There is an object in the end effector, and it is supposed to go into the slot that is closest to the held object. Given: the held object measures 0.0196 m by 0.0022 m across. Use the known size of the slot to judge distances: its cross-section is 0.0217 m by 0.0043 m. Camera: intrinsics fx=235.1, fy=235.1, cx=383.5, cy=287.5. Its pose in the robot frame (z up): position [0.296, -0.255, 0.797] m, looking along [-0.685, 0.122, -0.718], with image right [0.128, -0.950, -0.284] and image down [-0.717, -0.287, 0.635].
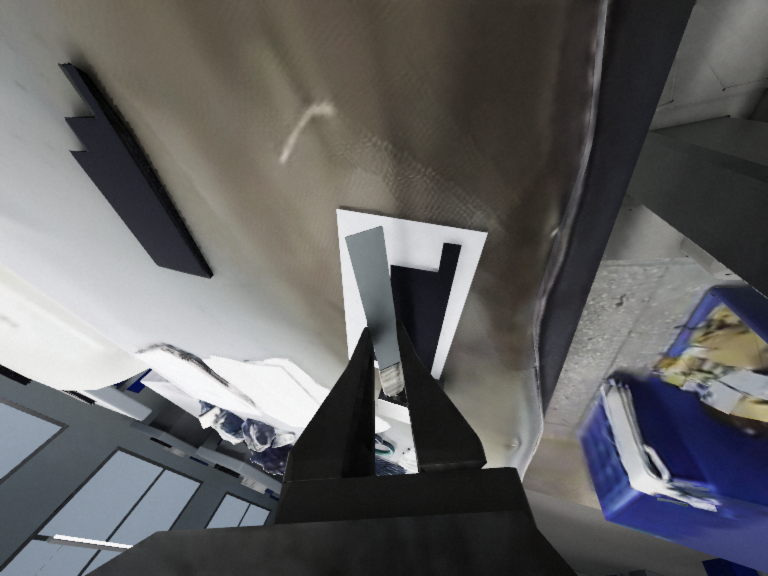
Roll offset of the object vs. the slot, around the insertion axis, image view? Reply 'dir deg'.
ccw 40.0
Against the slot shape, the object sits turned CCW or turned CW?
CCW
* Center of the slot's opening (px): (397, 398)
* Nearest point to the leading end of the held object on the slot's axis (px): (398, 393)
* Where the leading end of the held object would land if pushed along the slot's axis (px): (395, 397)
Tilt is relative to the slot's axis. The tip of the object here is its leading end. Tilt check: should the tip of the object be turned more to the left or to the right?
left
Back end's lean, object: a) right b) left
b
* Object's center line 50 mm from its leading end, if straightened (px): (397, 360)
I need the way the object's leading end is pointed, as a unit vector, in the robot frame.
[-0.97, -0.25, -0.03]
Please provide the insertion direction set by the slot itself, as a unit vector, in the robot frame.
[-0.99, -0.14, 0.00]
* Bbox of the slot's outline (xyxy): [385, 392, 410, 403]
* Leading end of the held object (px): (395, 393)
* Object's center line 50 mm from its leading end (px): (389, 360)
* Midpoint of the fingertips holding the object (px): (383, 329)
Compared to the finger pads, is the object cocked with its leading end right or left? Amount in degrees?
Right, 0.1°
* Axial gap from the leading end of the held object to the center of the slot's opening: 9.1 mm
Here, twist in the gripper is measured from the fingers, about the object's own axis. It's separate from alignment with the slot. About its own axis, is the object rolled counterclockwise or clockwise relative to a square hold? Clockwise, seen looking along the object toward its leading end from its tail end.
Counterclockwise
